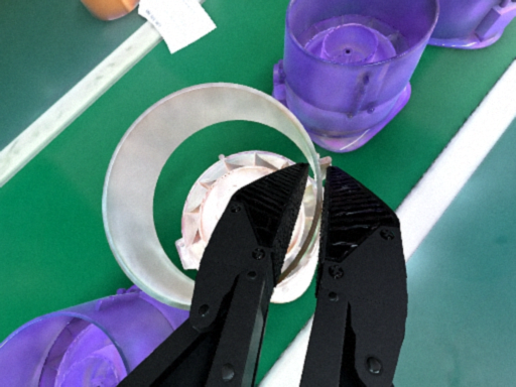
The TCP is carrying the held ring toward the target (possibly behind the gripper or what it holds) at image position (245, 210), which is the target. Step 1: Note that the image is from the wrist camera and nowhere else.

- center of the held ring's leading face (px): (230, 200)
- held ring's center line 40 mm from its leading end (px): (209, 190)
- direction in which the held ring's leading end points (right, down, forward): [0.18, 0.16, 0.97]
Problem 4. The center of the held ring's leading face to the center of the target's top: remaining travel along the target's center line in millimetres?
Hard to tell from this far: about 7 to 27 mm. A closer look would help.
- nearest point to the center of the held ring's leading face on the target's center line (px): (238, 204)
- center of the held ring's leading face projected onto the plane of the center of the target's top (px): (237, 207)
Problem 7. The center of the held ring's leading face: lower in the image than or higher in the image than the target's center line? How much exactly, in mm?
higher, 2.9 mm
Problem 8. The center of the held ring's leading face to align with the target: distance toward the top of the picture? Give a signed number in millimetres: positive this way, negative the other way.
-2.9
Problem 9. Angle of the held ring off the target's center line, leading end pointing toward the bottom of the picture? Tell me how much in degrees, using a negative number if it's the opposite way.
-8
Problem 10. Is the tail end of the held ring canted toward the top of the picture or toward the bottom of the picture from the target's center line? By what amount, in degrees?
down, 8°
